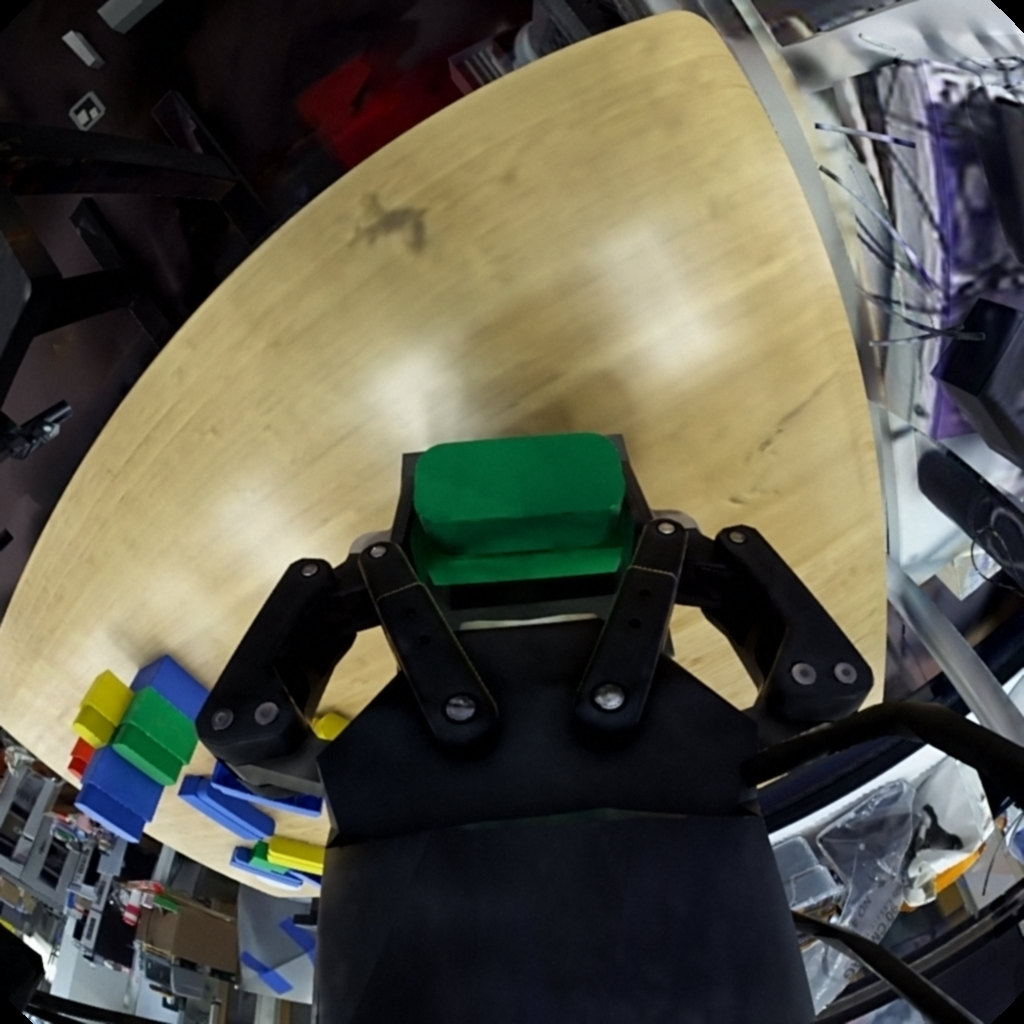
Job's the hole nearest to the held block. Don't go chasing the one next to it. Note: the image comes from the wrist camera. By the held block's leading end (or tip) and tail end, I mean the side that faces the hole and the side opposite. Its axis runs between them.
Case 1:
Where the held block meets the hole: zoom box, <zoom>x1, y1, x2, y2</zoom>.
<zoom>370, 450, 770, 850</zoom>
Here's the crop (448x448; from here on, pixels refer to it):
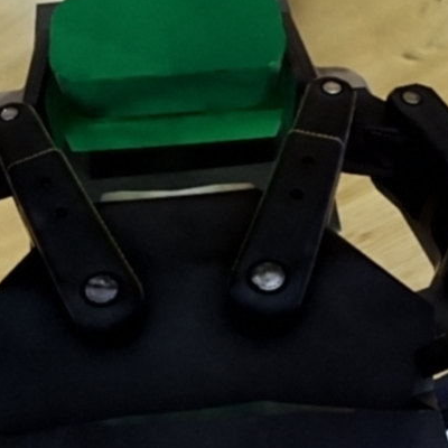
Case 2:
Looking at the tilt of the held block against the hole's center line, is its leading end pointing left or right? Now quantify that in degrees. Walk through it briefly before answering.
Leading end at (170,99)
30 mm back along its center line: (167,47)
If it were straight, that would be at (168,47)
The difference has a component of 1.3 px left
At about 3.75 px/mm, that's 1.3 / 3.75 = 0.3 mm
Its tail end leans asin(0.3 / 30) = 1° that way, so its leading end points right
Answer: right, 1 degree
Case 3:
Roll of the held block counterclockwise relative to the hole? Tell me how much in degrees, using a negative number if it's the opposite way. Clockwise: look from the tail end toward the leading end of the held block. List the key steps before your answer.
Across its leading end, its midline runs from (72,106) to (269,91)
Matched to the hole, that would run from (72,109) to (268,89)
So it's rolled about 1° clockwise
Answer: -1
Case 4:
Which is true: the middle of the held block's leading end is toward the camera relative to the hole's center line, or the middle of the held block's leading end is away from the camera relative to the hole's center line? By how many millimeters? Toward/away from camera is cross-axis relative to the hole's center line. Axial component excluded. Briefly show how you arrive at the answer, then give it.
Leading end at (170,99), hole at (180,121)
Gap along the axis ≈ 13.4 mm
Pushed straight in, it lands at (171,117)
Its miss has a component of 3.3 px away from the camera
Scale that way ≈ 2.69 px/mm
Offset = 3.3 / 2.69 = 1.2 mm
Answer: away, 1.2 mm
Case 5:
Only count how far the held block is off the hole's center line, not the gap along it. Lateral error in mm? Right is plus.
-2.9 mm
